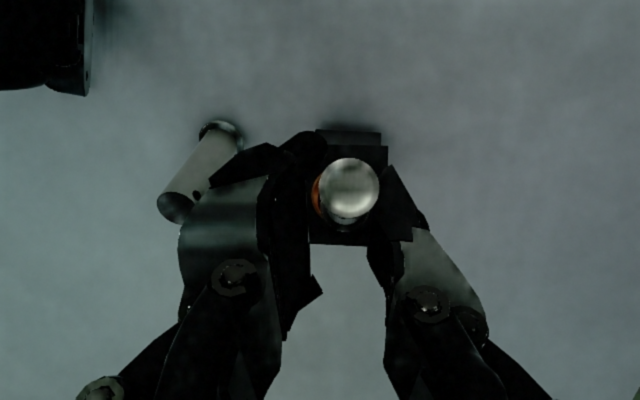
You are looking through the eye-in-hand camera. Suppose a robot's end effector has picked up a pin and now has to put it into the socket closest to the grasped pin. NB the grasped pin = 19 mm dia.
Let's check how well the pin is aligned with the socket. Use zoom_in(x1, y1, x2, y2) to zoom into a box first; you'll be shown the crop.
zoom_in(260, 140, 410, 290)
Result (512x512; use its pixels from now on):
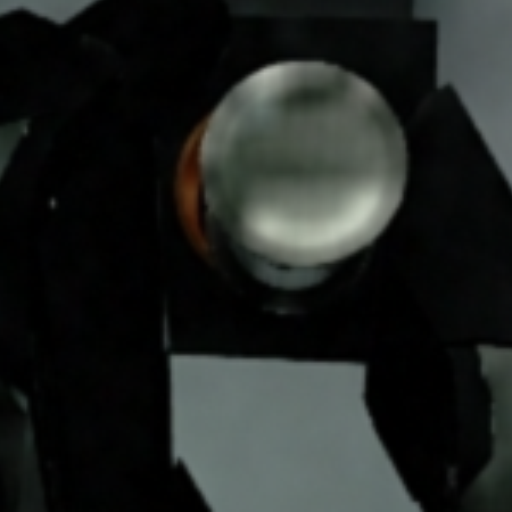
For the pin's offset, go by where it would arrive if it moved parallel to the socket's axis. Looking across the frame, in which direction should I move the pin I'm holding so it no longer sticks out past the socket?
To the left.
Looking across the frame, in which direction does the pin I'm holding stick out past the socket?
To the right.
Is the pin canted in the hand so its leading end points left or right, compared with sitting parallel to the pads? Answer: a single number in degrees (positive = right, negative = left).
0
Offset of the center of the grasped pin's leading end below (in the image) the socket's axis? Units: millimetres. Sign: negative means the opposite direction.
+5
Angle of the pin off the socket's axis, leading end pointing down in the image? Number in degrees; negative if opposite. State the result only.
0
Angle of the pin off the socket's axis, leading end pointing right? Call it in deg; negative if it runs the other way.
-1
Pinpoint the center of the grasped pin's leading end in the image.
[290, 228]
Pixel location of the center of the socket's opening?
[276, 188]
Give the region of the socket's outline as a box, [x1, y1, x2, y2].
[182, 95, 370, 282]
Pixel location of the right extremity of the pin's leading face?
[376, 227]
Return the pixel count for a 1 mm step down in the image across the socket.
8.7
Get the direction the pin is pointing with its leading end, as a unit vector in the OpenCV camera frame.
[0.05, 0.09, 1.00]
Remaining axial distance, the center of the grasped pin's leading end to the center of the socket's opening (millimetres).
Unclear when looking along the axis: roughly 0 to 10 mm. A side view would settle it.
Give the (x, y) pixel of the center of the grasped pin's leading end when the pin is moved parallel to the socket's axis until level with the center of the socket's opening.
[291, 230]
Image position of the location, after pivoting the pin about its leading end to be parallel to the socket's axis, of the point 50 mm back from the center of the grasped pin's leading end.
[288, 181]
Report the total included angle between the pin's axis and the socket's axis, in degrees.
1 degree
